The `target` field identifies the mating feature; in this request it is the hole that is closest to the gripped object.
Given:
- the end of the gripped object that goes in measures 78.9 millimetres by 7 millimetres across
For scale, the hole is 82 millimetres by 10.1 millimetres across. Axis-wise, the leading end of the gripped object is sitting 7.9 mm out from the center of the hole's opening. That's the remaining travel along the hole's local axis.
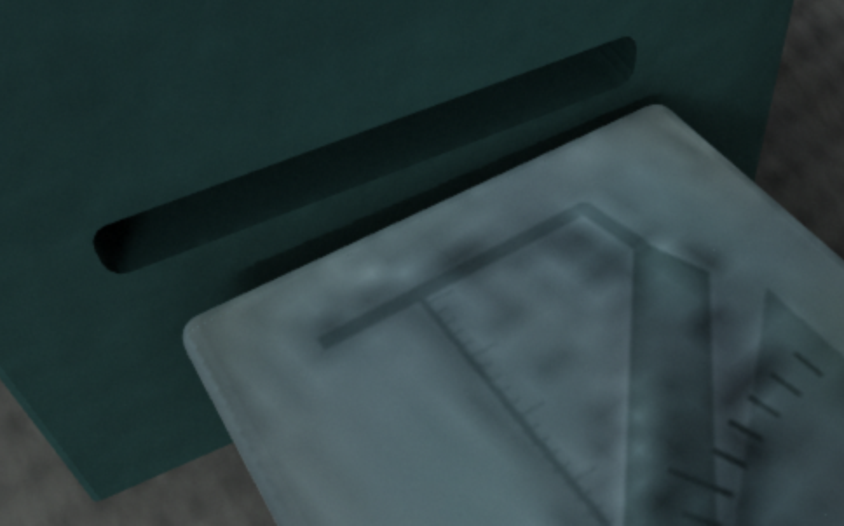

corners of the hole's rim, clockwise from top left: [85, 232], [638, 31], [634, 81], [110, 279]
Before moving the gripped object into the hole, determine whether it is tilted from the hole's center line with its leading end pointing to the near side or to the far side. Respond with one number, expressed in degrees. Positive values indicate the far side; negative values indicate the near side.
1
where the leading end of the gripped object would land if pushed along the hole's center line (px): [419, 175]
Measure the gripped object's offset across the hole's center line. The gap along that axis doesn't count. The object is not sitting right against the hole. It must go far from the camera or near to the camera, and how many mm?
Near to the camera, by 8.4 mm.
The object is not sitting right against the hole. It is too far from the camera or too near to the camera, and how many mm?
Too far from the camera, by 8.4 mm.
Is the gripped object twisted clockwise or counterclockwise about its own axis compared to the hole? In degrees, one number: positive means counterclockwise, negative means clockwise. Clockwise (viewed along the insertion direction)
-1
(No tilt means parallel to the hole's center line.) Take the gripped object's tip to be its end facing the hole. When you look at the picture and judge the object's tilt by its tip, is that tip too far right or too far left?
The tip is too far left.
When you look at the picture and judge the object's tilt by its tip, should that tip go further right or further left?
The tip should go further right.
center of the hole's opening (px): [388, 148]
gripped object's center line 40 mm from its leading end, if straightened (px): [576, 434]
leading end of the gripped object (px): [441, 211]
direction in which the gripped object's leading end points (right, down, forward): [-0.53, -0.59, 0.61]
